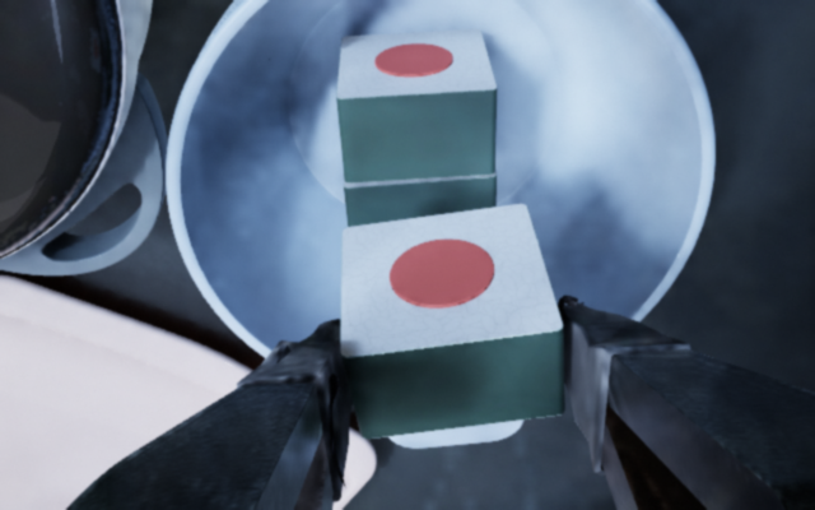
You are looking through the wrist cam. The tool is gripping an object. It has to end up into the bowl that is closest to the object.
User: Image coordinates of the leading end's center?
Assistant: (439, 255)

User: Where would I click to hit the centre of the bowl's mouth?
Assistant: (445, 208)

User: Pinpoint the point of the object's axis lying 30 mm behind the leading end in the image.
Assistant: (453, 363)

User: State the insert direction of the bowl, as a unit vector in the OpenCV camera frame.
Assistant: [-0.06, -0.57, 0.82]

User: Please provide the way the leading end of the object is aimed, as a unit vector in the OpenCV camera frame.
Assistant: [-0.05, -0.61, 0.79]

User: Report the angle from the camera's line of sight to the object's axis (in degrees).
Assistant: 38°

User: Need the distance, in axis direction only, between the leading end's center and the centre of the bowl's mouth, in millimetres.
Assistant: 17.9 mm

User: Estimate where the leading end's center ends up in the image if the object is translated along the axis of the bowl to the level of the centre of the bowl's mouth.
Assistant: (431, 209)

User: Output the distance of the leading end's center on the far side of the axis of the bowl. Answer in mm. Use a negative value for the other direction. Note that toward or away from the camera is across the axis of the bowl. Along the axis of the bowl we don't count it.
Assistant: -0.6

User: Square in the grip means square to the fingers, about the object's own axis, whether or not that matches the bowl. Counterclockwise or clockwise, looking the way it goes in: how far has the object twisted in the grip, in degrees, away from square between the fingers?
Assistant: counterclockwise, 5 degrees

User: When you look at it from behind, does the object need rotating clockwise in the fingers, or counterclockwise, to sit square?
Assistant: clockwise

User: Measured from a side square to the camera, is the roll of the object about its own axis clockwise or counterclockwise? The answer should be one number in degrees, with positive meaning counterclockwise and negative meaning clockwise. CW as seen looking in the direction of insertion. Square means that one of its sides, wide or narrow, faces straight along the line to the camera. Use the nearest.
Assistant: 0

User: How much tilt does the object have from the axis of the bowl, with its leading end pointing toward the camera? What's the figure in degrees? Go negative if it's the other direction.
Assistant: 2

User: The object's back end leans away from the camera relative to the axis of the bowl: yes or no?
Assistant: yes

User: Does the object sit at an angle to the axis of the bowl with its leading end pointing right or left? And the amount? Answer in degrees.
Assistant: right, 1°
